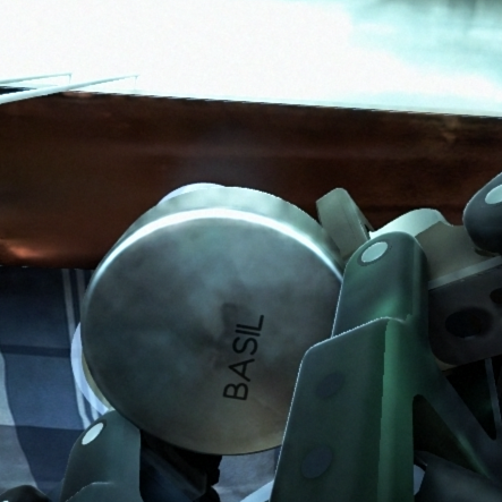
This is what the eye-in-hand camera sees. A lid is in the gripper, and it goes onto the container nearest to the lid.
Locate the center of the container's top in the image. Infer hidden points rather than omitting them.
(161, 366)
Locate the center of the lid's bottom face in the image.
(230, 308)
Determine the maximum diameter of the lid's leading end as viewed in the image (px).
251 px
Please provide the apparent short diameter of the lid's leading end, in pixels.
223 px
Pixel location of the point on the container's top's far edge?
(142, 434)
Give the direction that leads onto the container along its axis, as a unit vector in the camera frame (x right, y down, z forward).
[-0.03, -0.40, 0.92]
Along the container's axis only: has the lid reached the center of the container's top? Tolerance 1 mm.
No
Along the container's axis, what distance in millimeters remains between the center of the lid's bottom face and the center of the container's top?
15.7 mm
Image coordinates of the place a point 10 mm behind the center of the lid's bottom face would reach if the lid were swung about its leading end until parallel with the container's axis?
(225, 335)
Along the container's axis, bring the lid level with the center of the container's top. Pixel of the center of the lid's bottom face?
(237, 274)
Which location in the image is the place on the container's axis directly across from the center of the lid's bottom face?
(144, 410)
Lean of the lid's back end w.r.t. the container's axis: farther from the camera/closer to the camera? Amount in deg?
0 deg
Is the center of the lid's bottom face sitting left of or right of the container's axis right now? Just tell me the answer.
Right
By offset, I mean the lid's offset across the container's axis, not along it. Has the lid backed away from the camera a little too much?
No
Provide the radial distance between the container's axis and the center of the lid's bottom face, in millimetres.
27.7 mm
